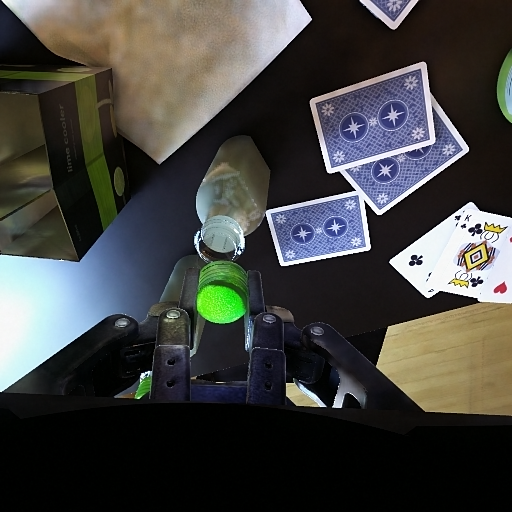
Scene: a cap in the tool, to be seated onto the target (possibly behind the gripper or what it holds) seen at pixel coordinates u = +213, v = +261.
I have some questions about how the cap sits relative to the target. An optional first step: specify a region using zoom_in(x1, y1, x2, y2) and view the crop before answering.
zoom_in(170, 200, 280, 310)
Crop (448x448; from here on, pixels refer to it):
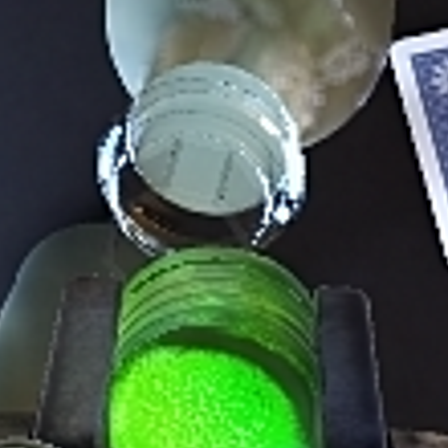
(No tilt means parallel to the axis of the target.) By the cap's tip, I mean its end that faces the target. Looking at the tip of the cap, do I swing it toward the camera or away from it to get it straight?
Toward
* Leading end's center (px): (215, 335)
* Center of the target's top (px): (177, 252)
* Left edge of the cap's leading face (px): (111, 313)
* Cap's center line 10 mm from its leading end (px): (213, 381)
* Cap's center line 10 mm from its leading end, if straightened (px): (203, 384)
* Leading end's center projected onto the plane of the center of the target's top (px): (231, 268)
